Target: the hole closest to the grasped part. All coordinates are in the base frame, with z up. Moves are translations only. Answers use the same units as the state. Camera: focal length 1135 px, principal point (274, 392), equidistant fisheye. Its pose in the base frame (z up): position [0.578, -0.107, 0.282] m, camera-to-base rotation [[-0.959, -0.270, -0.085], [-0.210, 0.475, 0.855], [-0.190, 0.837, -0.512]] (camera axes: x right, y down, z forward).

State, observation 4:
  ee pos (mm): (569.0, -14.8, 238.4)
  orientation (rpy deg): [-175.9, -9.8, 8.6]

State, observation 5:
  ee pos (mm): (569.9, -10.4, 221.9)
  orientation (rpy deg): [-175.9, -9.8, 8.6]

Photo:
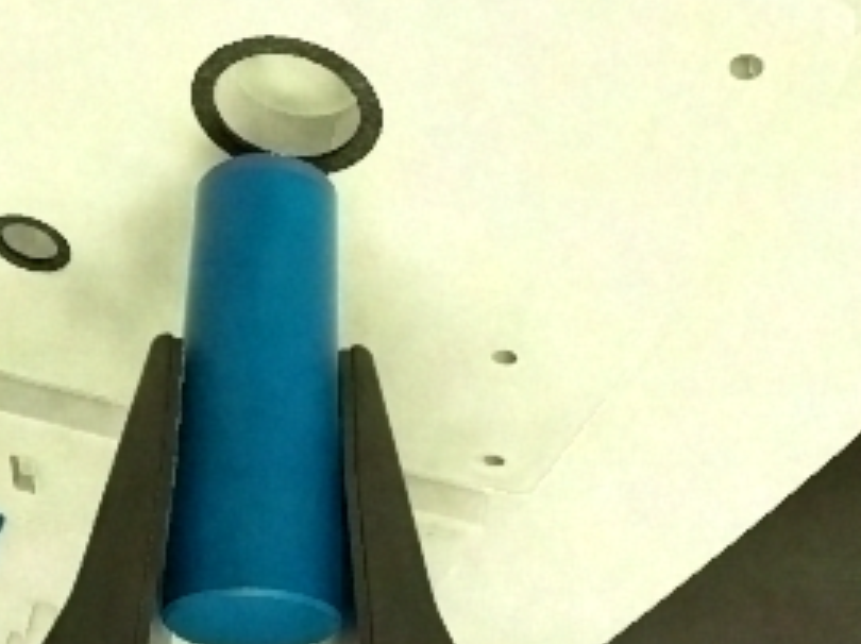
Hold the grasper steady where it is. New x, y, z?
(569.9, -10.4, 221.9)
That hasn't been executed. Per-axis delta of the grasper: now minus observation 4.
(0.9, 4.4, -16.5)
